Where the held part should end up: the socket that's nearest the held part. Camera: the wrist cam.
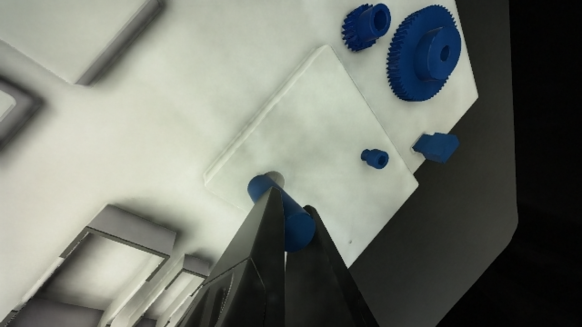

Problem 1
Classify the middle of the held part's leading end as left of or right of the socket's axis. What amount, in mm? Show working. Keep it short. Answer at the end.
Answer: Leading end at (260, 187), socket at (271, 183)
Gap along the axis ≈ 2.8 mm
Pushed straight in, it lands at (259, 185)
Its miss has a component of 12.2 px left
Scale that way ≈ 1.61 px/mm
Offset = 12.2 / 1.61 = 7.6 mm
So: Left, 7.6 mm
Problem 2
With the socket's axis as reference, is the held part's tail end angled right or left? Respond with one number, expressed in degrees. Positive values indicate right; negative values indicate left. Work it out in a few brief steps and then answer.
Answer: Leading end at (260, 187)
30 mm back along its center line: (278, 209)
If it were straight, that would be at (275, 214)
The difference has a component of 3.0 px right
At about 2.15 px/mm, that's 3.0 / 2.15 = 1.4 mm
Its tail end leans asin(1.4 / 30) = 3° that way, so its leading end points left
So: 3
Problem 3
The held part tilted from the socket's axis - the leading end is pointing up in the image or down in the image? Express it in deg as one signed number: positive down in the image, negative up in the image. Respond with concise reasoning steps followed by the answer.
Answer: Leading end at (260, 187)
30 mm back along its center line: (278, 209)
If it were straight, that would be at (275, 214)
The difference has a component of 3.9 px up in the image
At about 1.89 px/mm, that's 3.9 / 1.89 = 2.1 mm
Its tail end leans asin(2.1 / 30) = 4° that way, so its leading end points down in the image
So: 4
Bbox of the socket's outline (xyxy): [258, 171, 284, 196]
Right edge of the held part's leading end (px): (273, 184)
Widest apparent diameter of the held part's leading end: 28 px
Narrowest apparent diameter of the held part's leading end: 24 px
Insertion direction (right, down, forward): [-0.37, -0.30, 0.88]
